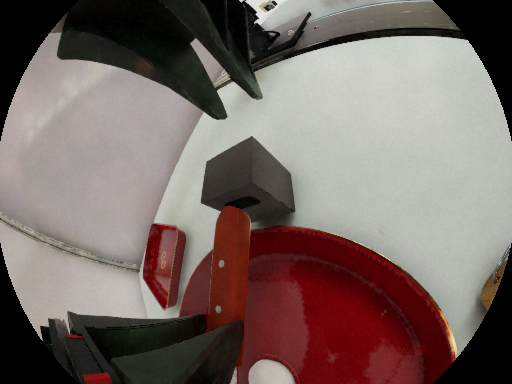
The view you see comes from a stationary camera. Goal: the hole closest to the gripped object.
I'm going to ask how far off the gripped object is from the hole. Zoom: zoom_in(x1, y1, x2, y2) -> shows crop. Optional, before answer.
zoom_in(150, 140, 380, 370)
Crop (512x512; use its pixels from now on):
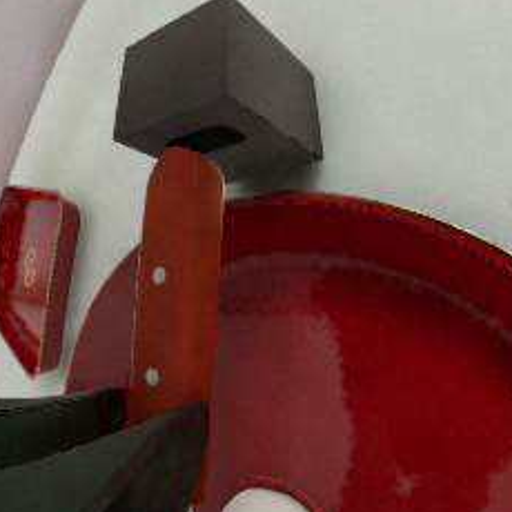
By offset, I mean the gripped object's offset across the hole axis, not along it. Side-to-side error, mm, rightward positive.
-6.4 mm
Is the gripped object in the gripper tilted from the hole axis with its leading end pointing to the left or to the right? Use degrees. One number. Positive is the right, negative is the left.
3
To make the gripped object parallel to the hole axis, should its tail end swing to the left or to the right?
Right
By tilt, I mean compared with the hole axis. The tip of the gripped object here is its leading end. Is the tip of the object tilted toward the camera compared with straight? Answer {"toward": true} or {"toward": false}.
{"toward": false}
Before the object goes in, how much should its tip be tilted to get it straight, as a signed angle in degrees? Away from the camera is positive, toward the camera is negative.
-4°
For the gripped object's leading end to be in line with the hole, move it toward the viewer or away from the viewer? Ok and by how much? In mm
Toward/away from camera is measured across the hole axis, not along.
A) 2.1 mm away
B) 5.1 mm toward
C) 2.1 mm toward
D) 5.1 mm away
D
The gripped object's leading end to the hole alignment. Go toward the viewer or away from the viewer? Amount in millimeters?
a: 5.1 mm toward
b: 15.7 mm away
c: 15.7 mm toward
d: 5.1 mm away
d
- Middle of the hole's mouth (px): x=205, y=141
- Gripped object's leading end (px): x=187, y=155
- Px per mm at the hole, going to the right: 2.7
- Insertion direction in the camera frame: [-0.02, -0.89, 0.46]
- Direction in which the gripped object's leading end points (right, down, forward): [0.03, -0.85, 0.53]
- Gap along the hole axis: 7.5 mm
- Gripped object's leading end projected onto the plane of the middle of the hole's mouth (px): x=187, y=135
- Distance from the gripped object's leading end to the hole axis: 8.2 mm
